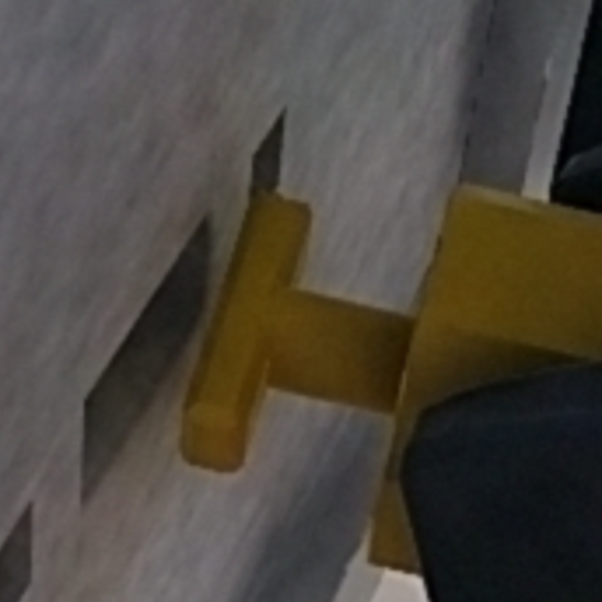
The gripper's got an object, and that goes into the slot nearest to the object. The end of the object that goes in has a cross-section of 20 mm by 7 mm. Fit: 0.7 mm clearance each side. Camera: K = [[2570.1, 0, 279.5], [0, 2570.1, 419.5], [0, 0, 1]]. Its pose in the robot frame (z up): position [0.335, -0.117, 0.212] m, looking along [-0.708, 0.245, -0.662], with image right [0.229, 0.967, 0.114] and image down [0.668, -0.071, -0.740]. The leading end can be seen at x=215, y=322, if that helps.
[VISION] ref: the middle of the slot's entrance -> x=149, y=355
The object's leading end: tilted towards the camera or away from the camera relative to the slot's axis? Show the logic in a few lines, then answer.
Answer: Leading end at x=215, y=322
10 mm back along its center line: x=359, y=356
If it were straight, that would be at x=355, y=362
The difference has a component of 3.3 px away from the camera
At about 2.7 px/mm, that's 3.3 / 2.7 = 1.2 mm
Its tail end leans asin(1.2 / 10) = 7° that way, so its leading end points towards the camera
Final answer: Towards
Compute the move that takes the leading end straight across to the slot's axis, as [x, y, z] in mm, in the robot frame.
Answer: [4.1, -2.6, -0.2]
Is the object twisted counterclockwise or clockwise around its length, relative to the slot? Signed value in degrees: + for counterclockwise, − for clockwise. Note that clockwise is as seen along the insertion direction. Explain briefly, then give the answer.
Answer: Across its leading end, its midline runs from x=176, y=440 to x=251, y=211
Matched to the slot, that would run from x=179, y=415 to x=248, y=236
So it's rolled about 14° counterclockwise
Final answer: +14
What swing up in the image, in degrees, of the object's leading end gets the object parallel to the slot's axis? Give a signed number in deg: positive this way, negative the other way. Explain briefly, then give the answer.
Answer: Leading end at x=215, y=322
10 mm back along its center line: x=359, y=356
If it were straight, that would be at x=355, y=362
The difference has a component of 6.5 px up in the image
At about 14.96 px/mm, that's 6.5 / 14.96 = 0.4 mm
Its tail end leans asin(0.4 / 10) = 2° that way, so its leading end points down in the image
Final answer: +2
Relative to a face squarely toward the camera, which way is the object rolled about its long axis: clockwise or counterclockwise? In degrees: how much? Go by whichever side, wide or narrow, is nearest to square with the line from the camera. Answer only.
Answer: 36° clockwise
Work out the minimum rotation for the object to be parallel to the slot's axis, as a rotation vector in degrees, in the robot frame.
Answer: [2, -1, -7]
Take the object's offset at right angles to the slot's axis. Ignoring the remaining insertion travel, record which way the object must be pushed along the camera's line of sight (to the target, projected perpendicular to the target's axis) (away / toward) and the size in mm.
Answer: Toward, 3.6 mm
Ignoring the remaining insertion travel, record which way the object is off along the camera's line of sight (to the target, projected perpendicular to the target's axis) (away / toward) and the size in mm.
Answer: Away, 3.6 mm
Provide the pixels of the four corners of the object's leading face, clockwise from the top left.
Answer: x=254, y=179, x=249, y=242, x=175, y=469, x=178, y=410
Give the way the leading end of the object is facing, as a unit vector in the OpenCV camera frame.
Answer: [-0.97, -0.23, 0.08]
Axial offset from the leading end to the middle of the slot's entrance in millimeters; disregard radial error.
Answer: 2.9 mm
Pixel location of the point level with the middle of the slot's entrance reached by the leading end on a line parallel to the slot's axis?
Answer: x=175, y=310
